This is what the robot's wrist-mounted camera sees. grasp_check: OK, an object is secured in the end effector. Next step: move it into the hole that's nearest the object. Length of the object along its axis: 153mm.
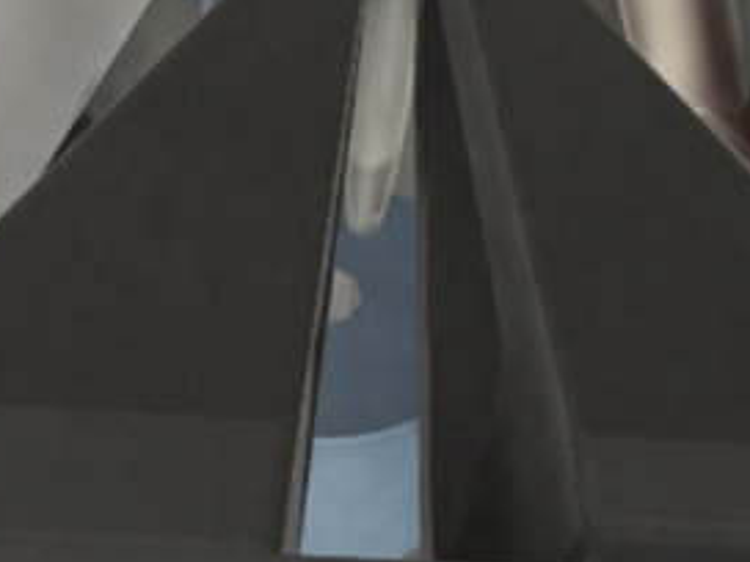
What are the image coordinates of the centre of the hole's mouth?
[324, 293]

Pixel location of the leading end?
[363, 225]

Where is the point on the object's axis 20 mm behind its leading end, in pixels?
[378, 98]

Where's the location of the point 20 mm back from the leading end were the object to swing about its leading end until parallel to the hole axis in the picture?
[379, 83]

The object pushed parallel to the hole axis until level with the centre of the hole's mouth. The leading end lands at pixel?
[356, 285]

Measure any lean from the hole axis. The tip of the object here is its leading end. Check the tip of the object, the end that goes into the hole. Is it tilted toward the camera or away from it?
Away from it

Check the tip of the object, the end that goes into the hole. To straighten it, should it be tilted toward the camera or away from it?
Toward the camera

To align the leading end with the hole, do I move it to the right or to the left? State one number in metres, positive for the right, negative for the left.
-0.0036

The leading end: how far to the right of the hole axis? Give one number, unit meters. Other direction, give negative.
+0.0036

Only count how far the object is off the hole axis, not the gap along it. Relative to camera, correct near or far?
Near

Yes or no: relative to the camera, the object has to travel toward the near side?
Yes
